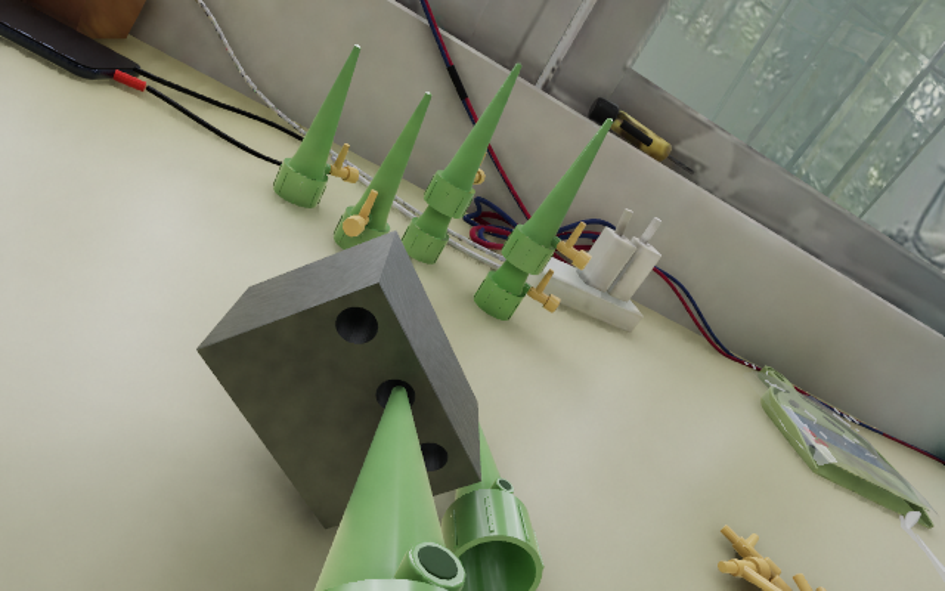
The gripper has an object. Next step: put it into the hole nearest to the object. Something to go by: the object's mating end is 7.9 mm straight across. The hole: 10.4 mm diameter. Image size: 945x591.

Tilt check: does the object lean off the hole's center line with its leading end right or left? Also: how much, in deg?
2.2° left

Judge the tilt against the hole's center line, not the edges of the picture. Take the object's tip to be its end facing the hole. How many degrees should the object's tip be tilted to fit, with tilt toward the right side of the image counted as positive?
2.2°

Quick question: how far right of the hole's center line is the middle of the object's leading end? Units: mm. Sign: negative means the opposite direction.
0.7

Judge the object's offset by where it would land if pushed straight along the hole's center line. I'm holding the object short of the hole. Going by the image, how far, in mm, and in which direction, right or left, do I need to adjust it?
0.7 mm, left

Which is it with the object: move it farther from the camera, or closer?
Move it farther from the camera, 3.2 mm.

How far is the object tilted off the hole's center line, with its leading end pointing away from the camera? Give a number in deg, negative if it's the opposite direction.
13.8

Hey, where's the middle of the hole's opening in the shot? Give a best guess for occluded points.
(395, 395)

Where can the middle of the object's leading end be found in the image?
(399, 391)

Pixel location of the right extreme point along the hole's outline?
(415, 398)

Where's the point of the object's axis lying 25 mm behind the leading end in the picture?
(395, 437)

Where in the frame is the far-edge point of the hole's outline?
(392, 411)

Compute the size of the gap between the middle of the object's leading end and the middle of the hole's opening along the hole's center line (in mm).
2.3

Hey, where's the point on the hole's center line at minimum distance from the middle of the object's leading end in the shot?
(394, 401)

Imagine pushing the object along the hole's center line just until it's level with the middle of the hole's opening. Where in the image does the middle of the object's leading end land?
(399, 386)
